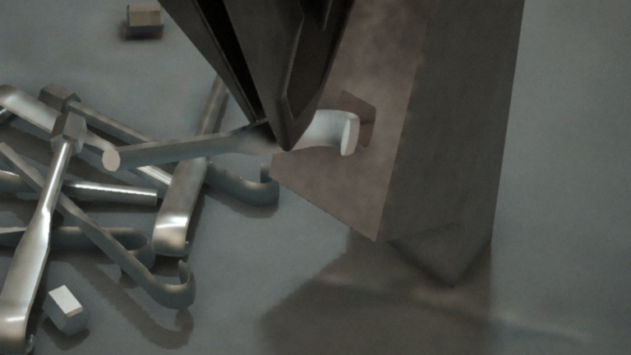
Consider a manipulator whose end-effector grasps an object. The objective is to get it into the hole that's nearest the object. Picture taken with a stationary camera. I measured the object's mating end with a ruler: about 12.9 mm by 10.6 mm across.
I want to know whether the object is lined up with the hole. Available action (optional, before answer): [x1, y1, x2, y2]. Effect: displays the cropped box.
[200, 30, 430, 260]
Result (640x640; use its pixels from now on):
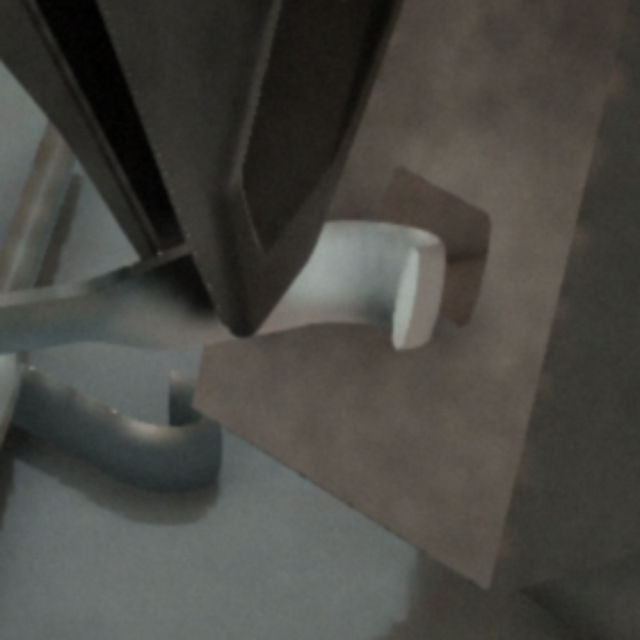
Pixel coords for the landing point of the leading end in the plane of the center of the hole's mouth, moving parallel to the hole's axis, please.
(419, 278)
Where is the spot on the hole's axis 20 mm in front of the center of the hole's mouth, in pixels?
(292, 274)
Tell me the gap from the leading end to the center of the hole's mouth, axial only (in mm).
0.6 mm
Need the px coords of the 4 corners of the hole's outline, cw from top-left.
(391, 161), (496, 218), (470, 332), (367, 274)
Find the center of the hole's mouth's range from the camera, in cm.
40.2 cm
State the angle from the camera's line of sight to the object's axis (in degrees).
31 degrees
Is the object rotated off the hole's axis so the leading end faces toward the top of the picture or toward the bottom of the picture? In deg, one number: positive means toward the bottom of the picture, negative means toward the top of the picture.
1
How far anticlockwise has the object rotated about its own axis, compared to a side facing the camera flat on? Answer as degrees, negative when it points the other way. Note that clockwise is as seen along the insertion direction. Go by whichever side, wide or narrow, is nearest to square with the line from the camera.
-22
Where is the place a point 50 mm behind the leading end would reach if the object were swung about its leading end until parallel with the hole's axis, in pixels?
(48, 355)
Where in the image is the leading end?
(415, 279)
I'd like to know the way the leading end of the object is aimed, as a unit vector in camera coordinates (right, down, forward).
[0.53, -0.11, 0.84]
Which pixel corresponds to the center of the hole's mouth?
(430, 246)
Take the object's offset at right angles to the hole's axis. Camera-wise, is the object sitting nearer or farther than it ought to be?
farther
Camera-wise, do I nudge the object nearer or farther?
nearer
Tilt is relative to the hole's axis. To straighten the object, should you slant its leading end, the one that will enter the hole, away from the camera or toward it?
toward
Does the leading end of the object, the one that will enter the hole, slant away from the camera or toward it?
away
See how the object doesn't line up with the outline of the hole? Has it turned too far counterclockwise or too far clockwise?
counterclockwise
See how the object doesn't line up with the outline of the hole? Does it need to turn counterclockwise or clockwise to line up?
clockwise
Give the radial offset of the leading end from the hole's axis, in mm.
3.8 mm
